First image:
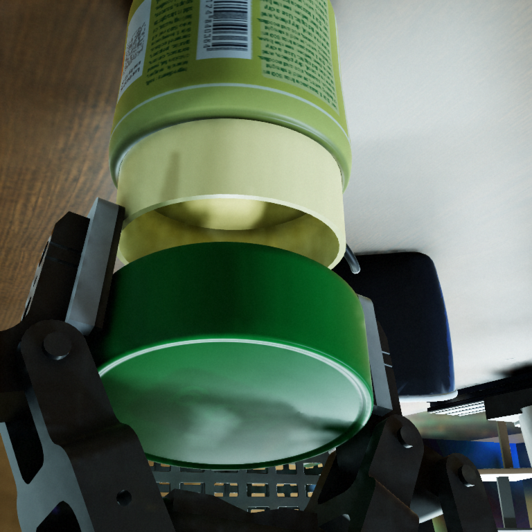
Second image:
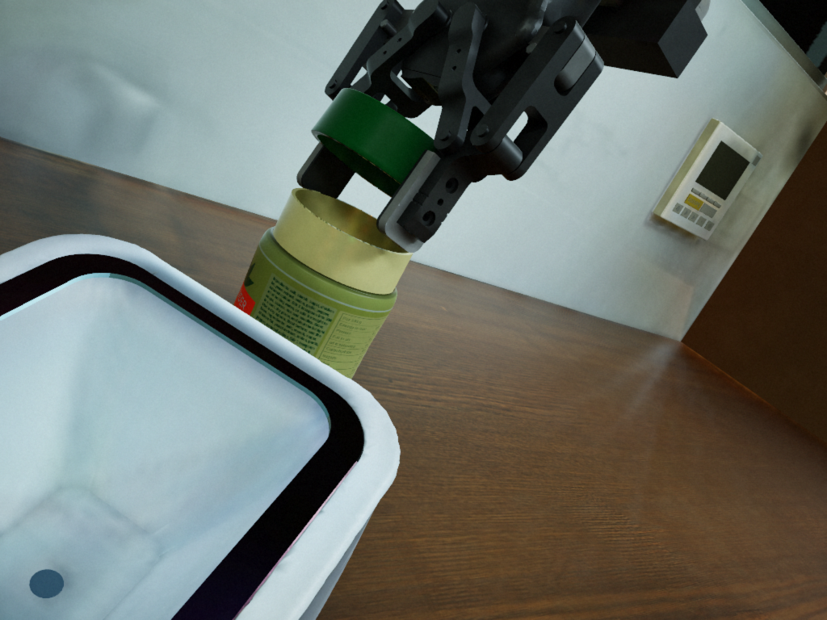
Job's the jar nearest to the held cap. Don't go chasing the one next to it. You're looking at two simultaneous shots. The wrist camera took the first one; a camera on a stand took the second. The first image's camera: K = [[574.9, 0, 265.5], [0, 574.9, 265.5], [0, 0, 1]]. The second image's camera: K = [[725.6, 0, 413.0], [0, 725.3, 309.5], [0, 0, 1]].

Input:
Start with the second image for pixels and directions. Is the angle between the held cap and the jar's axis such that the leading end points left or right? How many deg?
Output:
left, 8°
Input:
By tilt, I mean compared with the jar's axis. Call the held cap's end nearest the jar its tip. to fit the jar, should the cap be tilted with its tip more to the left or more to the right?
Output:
right
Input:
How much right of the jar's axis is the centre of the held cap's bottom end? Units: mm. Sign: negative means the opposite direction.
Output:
0
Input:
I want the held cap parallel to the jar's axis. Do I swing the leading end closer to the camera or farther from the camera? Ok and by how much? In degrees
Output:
farther, 15°
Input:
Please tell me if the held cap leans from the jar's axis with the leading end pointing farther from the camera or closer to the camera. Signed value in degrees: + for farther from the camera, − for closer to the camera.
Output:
-15
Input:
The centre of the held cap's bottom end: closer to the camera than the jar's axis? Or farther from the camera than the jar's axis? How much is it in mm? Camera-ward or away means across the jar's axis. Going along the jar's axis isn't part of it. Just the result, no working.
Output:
0 mm
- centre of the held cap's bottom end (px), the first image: [228, 332]
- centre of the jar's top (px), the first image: [230, 252]
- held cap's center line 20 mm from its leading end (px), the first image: [226, 405]
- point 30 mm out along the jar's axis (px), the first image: [228, 363]
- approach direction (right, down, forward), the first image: [-0.01, -0.92, 0.40]
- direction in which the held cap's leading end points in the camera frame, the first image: [-0.02, -0.76, 0.64]
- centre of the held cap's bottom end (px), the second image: [375, 177]
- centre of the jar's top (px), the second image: [354, 220]
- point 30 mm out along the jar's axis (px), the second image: [383, 161]
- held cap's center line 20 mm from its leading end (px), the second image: [400, 140]
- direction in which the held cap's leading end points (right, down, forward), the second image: [-0.56, 0.83, 0.00]
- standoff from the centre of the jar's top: 22 mm
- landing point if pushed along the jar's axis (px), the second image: [353, 220]
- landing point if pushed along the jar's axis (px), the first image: [229, 253]
